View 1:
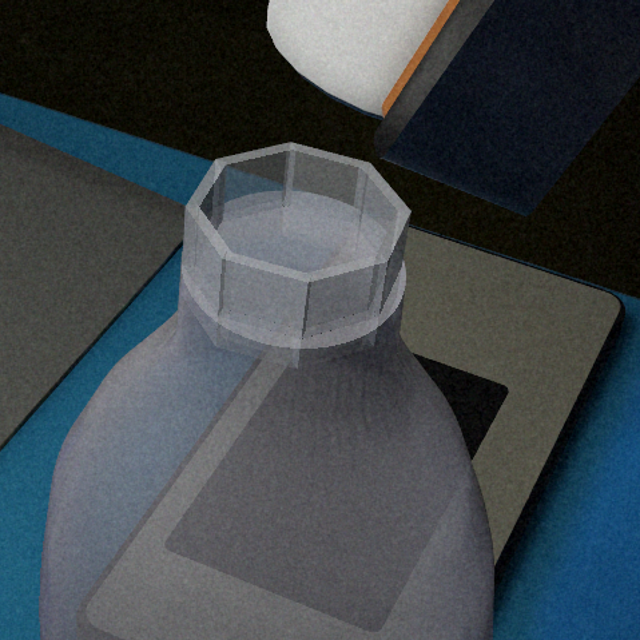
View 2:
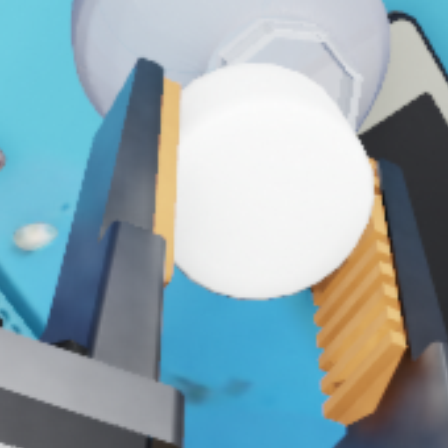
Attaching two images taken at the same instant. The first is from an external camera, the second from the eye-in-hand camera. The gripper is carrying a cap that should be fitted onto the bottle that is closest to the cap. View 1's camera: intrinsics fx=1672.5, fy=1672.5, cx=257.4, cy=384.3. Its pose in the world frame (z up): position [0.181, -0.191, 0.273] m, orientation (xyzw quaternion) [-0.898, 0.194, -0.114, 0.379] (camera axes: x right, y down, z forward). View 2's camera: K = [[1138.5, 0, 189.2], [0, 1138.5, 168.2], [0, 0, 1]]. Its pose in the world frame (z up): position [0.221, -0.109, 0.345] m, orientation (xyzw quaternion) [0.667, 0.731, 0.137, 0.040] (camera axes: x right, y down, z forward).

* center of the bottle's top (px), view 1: [299, 208]
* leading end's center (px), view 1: [417, 58]
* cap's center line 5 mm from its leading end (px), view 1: [431, 11]
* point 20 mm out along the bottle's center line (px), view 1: [314, 50]
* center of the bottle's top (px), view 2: [292, 99]
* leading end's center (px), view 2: [247, 158]
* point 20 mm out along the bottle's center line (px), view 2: [320, 125]
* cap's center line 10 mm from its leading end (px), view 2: [258, 187]
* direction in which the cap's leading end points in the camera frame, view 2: [-0.11, -0.41, 0.90]
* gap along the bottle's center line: 25 mm
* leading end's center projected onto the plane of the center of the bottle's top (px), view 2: [221, 121]
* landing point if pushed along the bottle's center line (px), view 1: [388, 259]
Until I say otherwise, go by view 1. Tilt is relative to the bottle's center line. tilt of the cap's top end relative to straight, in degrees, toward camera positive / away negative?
-5.4°
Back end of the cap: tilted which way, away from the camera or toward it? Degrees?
Away from the camera, 5.4°
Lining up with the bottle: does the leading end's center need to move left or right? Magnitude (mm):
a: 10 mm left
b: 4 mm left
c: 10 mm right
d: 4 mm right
a
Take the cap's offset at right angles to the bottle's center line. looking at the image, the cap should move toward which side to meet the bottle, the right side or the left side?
the left side
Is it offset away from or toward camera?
Toward
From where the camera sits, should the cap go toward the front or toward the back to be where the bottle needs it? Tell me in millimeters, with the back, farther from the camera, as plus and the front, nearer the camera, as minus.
+7 mm
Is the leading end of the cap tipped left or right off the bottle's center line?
left
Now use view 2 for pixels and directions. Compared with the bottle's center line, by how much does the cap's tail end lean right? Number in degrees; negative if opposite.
-0.8
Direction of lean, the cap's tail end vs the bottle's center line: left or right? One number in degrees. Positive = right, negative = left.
-0.8
